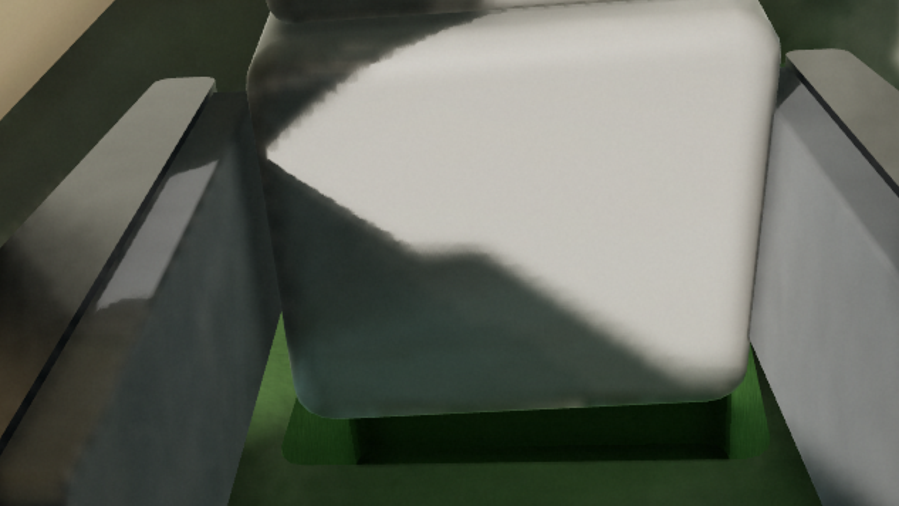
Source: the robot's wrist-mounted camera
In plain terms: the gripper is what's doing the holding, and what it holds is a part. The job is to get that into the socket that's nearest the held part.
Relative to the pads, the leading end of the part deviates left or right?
right
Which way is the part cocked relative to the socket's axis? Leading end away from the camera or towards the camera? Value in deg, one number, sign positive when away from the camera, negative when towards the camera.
1
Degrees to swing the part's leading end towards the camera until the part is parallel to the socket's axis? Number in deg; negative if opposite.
1
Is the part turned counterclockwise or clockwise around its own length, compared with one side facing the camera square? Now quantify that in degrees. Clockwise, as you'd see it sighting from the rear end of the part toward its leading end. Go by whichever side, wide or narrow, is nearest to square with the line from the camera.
0 degrees
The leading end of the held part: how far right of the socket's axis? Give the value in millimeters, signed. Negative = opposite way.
-1
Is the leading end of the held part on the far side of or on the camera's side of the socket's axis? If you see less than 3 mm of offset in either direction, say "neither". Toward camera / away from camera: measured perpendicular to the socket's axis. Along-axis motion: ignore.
neither
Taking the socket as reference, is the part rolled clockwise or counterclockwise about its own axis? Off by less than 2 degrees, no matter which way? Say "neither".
counterclockwise
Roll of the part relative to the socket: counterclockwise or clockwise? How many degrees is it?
counterclockwise, 4 degrees
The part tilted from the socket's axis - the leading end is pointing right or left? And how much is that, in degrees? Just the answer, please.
left, 1 degree
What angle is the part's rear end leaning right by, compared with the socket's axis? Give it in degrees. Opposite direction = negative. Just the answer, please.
1
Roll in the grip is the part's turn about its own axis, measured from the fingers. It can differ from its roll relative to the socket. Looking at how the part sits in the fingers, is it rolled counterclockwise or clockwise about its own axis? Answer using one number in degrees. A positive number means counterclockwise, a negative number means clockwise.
-1
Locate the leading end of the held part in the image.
[515, 331]
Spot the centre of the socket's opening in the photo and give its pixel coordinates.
[524, 358]
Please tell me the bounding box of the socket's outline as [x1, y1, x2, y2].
[275, 267, 776, 465]
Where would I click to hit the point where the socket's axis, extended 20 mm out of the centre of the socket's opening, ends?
[508, 136]
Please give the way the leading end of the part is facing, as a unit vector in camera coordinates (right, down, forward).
[0.08, 0.83, 0.56]
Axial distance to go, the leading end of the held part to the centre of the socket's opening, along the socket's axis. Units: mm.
2 mm
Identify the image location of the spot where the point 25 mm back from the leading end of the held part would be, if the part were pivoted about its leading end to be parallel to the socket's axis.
[494, 36]
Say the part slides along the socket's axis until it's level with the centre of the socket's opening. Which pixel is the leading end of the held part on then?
[517, 355]
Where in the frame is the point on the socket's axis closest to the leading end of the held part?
[522, 333]
